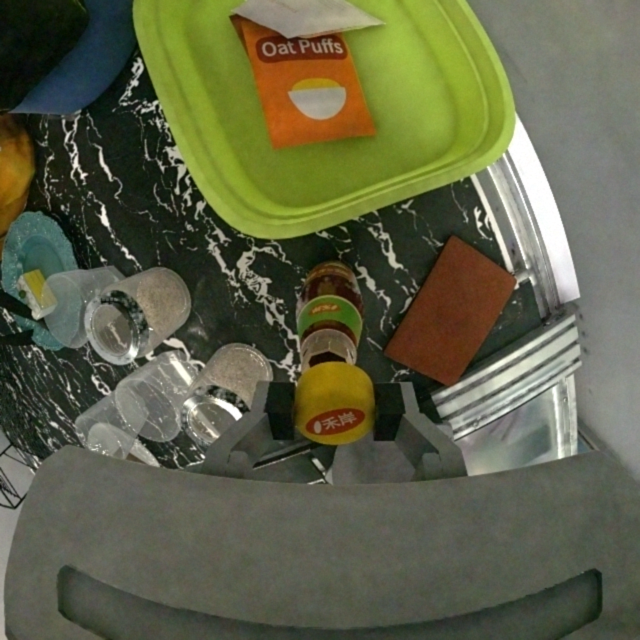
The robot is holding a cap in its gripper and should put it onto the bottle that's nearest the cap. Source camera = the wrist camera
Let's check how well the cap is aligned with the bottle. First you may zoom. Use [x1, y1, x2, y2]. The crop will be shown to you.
[270, 290, 420, 440]
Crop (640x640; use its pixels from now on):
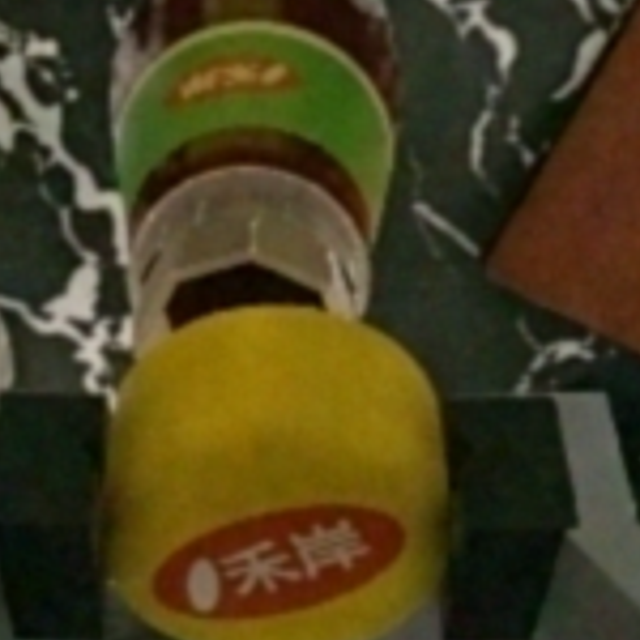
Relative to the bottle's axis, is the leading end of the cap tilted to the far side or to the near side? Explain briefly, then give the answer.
If it were straight, the cap would be seen about 32° from end-on
It's seen about 43° from end-on
Its tail end leans 43 - 32 = 11° to the far side, so its leading end points to the near side
Answer: Near side
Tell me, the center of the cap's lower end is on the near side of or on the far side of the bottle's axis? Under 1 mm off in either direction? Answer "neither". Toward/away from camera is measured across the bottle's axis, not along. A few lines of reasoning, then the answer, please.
Leading end at (275, 431), bottle at (243, 349)
Gap along the axis ≈ 25.4 mm
Pushed straight on, it lands at (275, 309)
Its miss has a component of 40.6 px to the near side
Scale that way ≈ 7.81 px/mm
Offset = 40.6 / 7.81 = 5.2 mm
Answer: Near side
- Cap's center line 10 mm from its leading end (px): (275, 507)
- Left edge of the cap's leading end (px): (111, 427)
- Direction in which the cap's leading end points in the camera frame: [0.03, -0.50, 0.86]
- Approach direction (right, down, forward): [0.04, -0.33, 0.94]
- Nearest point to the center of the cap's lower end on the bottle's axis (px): (236, 475)
